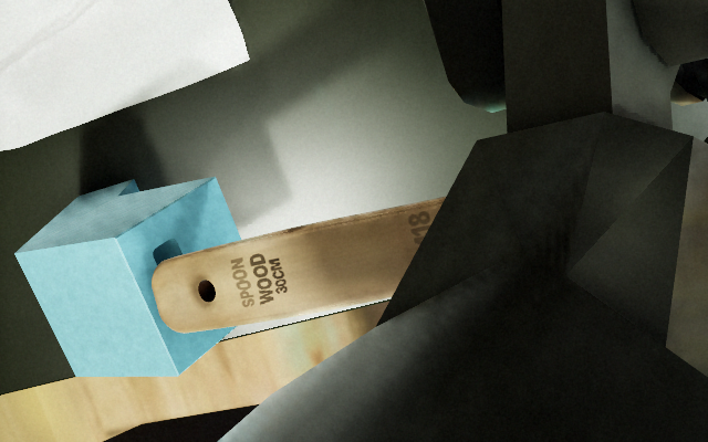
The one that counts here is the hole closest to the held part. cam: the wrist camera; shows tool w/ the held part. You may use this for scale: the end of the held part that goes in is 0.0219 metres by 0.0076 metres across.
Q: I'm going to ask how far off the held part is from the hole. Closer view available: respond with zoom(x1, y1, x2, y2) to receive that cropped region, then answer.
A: zoom(10, 70, 370, 430)
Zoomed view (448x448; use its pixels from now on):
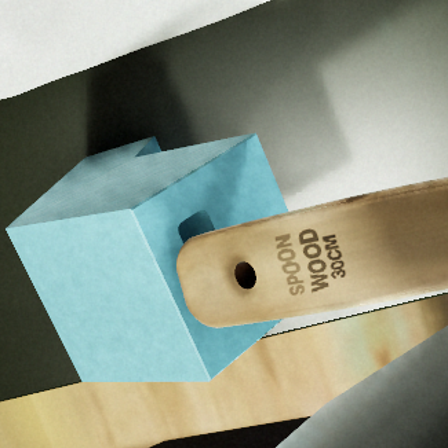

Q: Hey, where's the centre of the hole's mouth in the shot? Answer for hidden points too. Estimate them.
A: (211, 262)

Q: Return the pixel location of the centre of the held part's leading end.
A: (189, 284)

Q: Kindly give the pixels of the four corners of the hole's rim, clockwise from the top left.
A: (175, 226), (205, 206), (244, 296), (217, 318)

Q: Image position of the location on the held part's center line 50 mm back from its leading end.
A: (357, 249)

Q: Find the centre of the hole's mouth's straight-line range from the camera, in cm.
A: 25.5 cm

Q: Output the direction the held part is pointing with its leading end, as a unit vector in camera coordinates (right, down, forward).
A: [-0.81, 0.19, 0.56]

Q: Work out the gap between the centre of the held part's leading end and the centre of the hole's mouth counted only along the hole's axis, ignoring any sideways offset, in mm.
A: 2.1 mm

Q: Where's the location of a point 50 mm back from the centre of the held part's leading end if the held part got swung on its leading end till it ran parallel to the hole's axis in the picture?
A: (354, 270)

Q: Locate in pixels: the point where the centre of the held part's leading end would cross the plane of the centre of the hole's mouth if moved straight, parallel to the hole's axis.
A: (183, 285)

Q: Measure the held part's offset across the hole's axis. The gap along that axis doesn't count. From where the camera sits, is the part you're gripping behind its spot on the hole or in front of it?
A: In front

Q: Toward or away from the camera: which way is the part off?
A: Toward the camera

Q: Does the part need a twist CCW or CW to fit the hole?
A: It needs a 14° twist CCW.

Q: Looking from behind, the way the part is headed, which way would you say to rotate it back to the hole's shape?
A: Counterclockwise.

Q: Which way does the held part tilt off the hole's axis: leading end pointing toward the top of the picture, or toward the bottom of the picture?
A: Down

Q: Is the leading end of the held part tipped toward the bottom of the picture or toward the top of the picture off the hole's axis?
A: Down

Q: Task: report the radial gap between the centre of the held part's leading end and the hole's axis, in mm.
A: 9.9 mm
